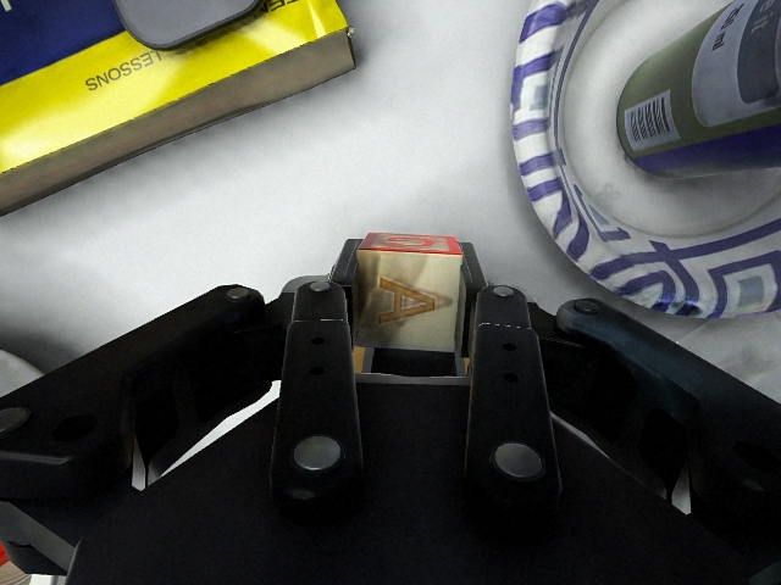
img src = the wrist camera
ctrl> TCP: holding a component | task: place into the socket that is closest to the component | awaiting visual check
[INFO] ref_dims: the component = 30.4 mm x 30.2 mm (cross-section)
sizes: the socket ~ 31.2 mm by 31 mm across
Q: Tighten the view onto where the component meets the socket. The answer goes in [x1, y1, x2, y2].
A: [260, 210, 550, 500]
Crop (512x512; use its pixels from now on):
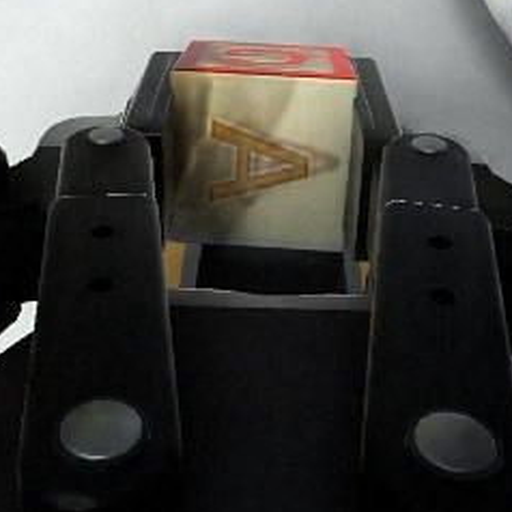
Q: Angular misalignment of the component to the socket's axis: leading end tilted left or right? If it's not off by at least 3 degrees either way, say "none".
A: none
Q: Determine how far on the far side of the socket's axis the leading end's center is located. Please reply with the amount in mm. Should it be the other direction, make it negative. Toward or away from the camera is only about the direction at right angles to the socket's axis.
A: -2.3
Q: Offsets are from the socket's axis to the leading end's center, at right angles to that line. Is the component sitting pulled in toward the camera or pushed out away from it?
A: Pulled in toward the camera, 2.3 mm.
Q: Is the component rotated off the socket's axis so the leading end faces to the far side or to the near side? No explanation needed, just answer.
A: near side
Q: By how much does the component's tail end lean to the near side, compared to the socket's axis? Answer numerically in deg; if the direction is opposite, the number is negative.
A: -15
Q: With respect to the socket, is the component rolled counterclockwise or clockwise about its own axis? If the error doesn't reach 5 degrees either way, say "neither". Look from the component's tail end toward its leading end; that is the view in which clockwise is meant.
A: neither
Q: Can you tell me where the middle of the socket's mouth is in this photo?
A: (271, 292)
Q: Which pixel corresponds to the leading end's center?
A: (257, 216)
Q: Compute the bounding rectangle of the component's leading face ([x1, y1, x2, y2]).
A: [165, 185, 343, 254]
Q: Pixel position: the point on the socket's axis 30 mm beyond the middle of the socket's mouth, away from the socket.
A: (282, 170)
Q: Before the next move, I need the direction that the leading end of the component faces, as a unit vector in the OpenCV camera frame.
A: [-0.04, 0.96, 0.29]
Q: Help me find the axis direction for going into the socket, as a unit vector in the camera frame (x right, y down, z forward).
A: [-0.04, 0.85, 0.53]
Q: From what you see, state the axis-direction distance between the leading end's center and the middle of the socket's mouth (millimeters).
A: 20.7 mm
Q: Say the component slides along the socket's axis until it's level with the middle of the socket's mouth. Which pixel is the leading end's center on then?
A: (250, 298)
